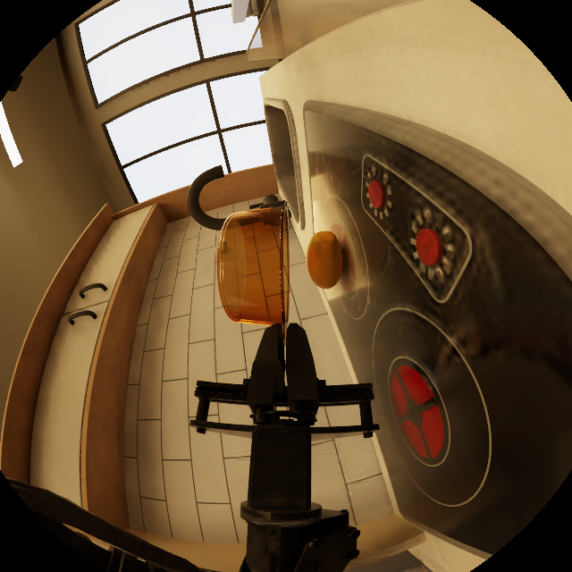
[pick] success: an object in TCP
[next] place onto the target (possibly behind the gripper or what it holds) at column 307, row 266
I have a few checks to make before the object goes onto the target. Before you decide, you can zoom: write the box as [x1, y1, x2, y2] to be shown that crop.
[180, 180, 410, 410]
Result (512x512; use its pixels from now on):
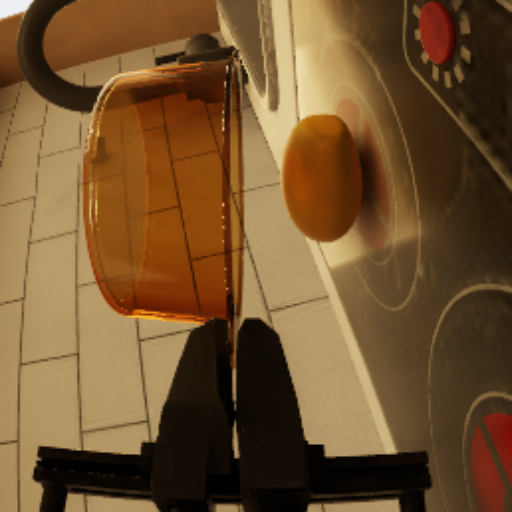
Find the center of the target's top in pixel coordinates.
(284, 193)
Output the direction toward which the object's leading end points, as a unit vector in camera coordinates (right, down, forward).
[1.00, -0.01, -0.05]
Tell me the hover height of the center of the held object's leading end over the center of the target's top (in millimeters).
14
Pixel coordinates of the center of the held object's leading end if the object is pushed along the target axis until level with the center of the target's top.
(282, 183)
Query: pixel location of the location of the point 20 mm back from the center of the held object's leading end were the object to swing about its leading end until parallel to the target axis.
(176, 207)
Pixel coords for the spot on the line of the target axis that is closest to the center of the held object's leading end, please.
(240, 203)
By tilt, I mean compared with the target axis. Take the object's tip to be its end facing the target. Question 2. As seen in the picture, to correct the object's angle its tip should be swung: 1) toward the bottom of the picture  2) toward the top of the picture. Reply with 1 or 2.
2
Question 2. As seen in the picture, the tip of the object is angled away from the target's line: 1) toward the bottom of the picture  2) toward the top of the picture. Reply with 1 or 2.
1
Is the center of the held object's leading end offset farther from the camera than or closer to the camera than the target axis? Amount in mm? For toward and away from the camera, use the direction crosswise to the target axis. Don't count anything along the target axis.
Can't tell exactly from this view: probably between 17 mm closer and 1 mm farther. A closer look or another angle would help.
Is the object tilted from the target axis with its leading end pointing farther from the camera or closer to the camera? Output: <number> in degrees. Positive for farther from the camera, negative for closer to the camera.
-6
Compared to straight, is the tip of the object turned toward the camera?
Yes
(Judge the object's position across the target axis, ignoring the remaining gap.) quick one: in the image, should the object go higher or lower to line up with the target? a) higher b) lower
b
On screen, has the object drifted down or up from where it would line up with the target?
Up
